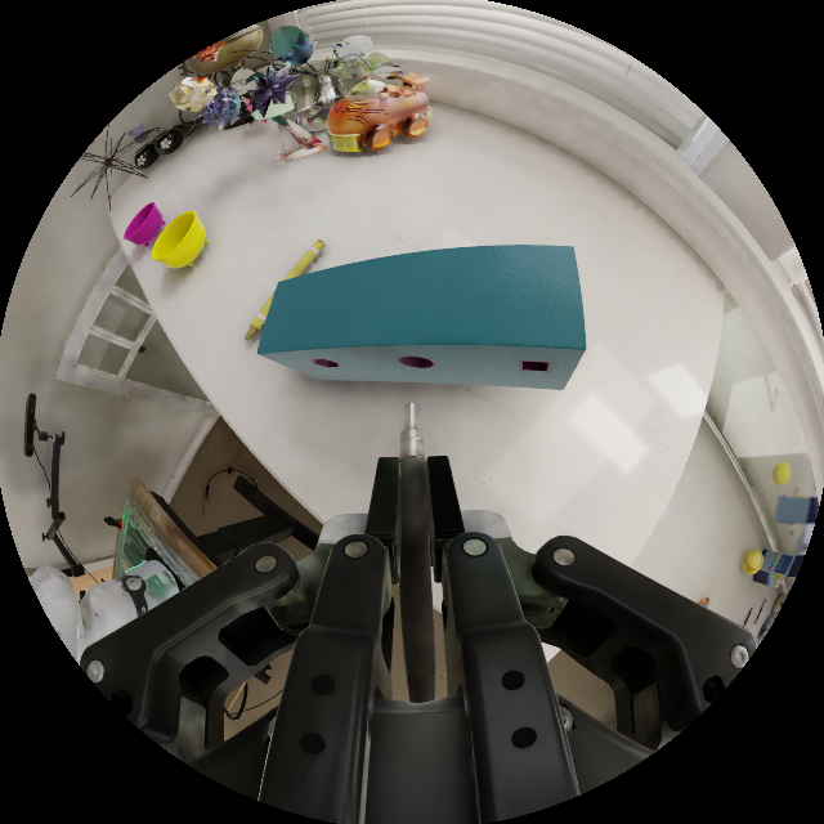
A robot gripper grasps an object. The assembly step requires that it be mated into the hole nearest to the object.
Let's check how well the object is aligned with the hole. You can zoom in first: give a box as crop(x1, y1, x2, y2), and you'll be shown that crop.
crop(330, 310, 520, 500)
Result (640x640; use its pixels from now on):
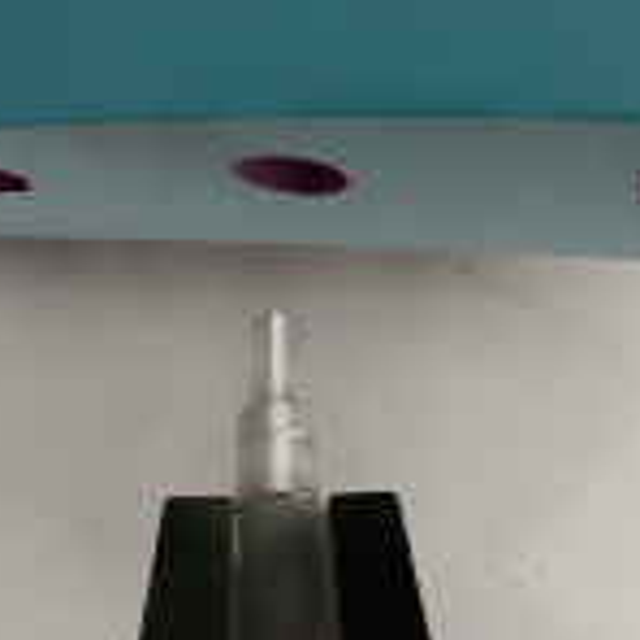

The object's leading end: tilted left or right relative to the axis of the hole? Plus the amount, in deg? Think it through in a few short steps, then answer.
Leading end at [273, 323]
30 mm back along its center line: [281, 579]
If it were straight, that would be at [239, 581]
The difference has a component of 39.7 px right
At about 9.09 px/mm, that's 39.7 / 9.09 = 4.4 mm
Its back end leans asin(4.4 / 30) = 8° that way, so its leading end points left
=> Left, 8 deg

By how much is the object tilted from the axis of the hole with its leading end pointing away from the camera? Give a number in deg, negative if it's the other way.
18
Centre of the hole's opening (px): [292, 176]
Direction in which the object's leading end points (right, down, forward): [-0.03, -0.90, 0.43]
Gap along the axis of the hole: 17.9 mm
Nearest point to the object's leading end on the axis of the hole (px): [273, 323]
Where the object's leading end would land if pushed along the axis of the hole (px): [292, 176]
